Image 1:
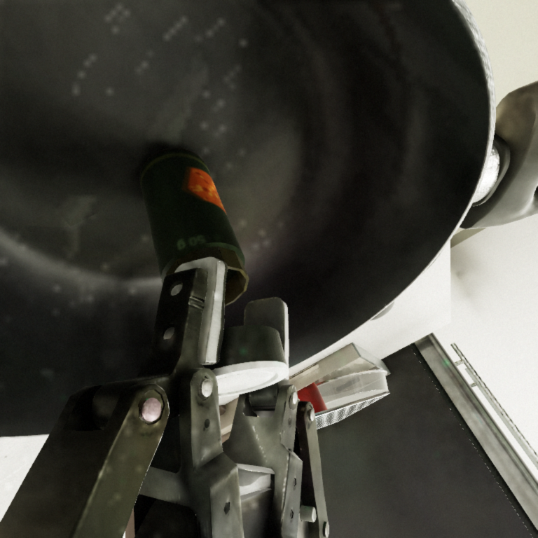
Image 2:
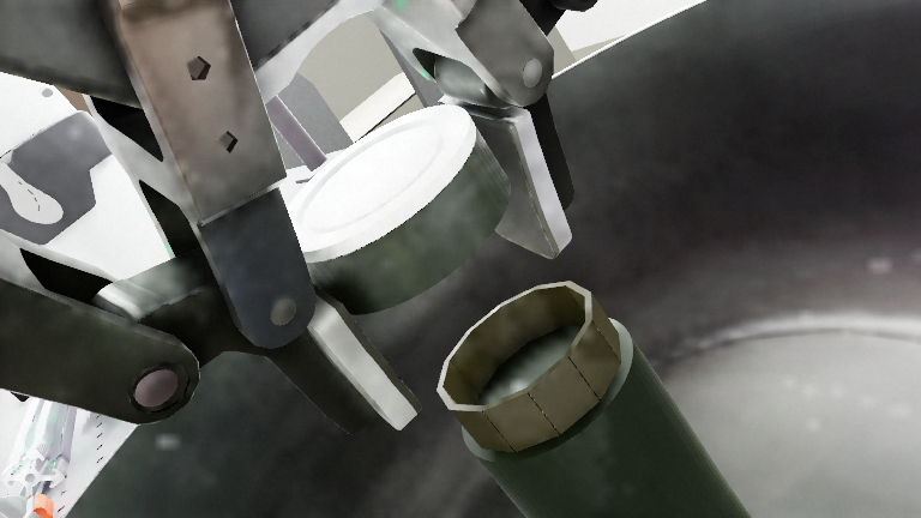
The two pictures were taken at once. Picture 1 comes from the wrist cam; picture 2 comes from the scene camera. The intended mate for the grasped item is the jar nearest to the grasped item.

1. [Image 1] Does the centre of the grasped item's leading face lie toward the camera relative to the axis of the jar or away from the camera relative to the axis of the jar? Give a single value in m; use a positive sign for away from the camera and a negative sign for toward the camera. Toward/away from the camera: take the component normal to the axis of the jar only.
-0.002

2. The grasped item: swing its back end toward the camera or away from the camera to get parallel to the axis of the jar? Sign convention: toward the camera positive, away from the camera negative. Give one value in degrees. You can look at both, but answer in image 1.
+3

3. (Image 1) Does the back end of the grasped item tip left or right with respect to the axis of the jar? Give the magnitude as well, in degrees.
left, 7°

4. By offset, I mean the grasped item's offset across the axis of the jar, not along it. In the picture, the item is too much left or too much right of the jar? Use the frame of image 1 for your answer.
Too much right

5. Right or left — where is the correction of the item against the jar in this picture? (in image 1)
Left
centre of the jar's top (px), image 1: (211, 291)
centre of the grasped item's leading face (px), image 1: (230, 346)
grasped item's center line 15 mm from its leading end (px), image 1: (237, 385)
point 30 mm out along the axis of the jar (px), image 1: (230, 352)
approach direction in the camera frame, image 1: [-0.35, -0.76, 0.54]
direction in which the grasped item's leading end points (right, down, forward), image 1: [-0.23, -0.82, 0.52]
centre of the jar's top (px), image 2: (512, 341)
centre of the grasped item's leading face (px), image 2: (415, 235)
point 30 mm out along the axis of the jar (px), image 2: (422, 225)
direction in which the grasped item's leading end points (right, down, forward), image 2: [0.52, 0.72, 0.47]
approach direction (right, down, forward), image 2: [0.57, 0.75, 0.34]
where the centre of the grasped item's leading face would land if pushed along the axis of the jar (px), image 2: (501, 346)
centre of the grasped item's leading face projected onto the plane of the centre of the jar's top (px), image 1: (212, 288)
